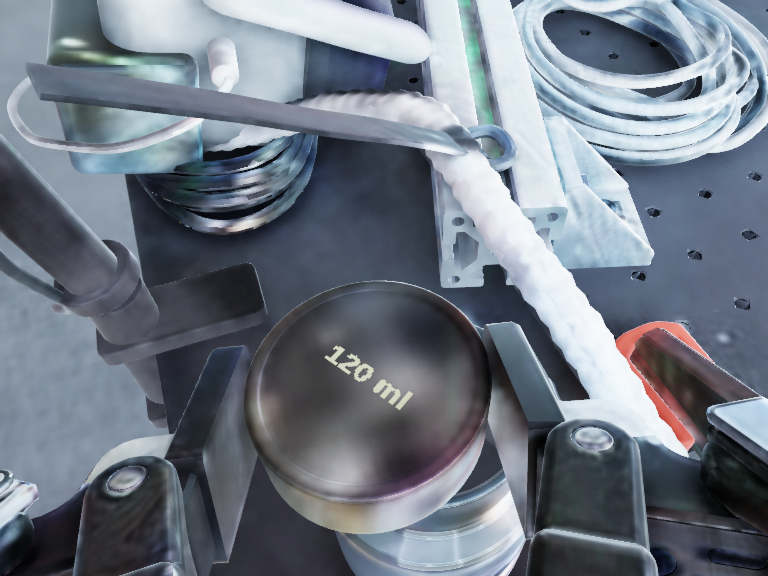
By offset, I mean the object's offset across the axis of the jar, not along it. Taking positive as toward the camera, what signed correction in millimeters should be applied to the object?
-4.7 mm

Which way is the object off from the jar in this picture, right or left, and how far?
Left, 13.5 mm

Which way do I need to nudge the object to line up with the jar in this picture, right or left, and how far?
Right, 13.5 mm

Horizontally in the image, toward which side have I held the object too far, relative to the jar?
The left.
